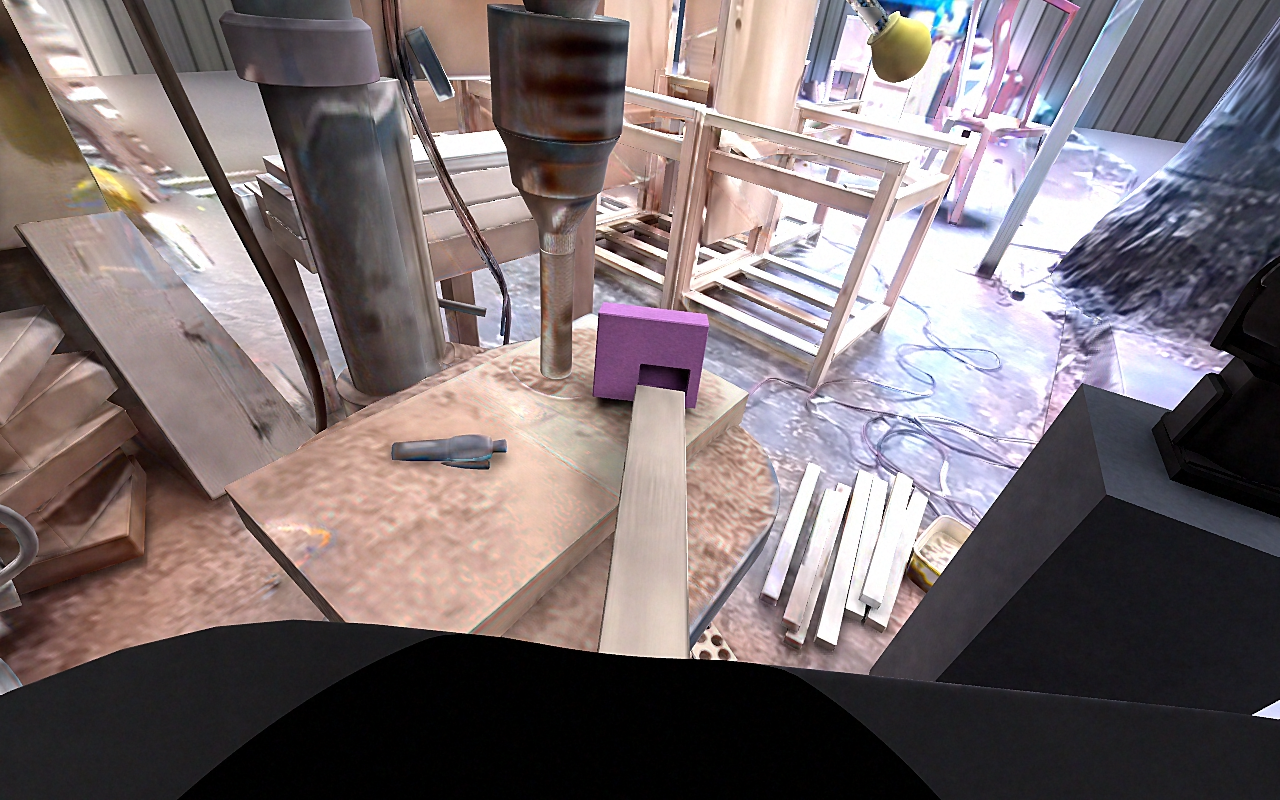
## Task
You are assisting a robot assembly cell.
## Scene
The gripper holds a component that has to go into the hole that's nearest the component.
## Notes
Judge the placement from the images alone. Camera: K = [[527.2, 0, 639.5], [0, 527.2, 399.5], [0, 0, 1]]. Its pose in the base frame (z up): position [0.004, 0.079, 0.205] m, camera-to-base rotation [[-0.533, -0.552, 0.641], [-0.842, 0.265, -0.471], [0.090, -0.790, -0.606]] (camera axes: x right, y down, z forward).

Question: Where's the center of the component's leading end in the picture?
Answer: (658, 399)
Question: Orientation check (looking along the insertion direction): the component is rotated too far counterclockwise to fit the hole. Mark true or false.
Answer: False
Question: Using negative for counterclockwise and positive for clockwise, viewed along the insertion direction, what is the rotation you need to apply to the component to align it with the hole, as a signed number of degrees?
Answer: -2°
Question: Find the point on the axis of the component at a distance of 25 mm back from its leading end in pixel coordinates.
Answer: (656, 423)
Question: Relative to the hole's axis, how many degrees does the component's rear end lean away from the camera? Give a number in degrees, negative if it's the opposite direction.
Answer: 6
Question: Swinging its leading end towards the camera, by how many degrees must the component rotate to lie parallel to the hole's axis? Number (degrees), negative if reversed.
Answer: -6
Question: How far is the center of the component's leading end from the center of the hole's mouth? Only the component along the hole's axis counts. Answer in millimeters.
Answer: 21.3 mm
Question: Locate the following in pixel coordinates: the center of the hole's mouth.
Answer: (663, 380)
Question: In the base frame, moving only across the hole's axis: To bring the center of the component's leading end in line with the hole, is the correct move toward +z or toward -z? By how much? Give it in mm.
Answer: 2.9 mm +z
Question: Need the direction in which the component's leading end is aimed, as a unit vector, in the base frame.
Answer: [0.80, -0.59, -0.11]
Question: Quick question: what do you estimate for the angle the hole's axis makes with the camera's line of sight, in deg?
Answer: 23
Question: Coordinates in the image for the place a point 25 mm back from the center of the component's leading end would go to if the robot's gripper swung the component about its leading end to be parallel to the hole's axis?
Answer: (657, 419)
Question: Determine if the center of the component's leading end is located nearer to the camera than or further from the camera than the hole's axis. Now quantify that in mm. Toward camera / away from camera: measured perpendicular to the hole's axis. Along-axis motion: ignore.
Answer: 2.8 mm further
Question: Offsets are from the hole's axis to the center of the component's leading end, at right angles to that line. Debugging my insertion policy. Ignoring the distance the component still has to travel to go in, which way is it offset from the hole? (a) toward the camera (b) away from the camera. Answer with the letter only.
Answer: b
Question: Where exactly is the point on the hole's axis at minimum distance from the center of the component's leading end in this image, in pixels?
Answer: (662, 394)
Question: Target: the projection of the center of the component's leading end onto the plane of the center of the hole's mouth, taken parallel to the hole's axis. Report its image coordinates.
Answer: (659, 384)
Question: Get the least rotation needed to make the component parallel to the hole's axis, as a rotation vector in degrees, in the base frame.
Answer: [3, 5, 0]
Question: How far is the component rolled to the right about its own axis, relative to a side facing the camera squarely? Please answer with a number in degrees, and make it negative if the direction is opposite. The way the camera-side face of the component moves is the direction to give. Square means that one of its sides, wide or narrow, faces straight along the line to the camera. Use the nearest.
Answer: 6
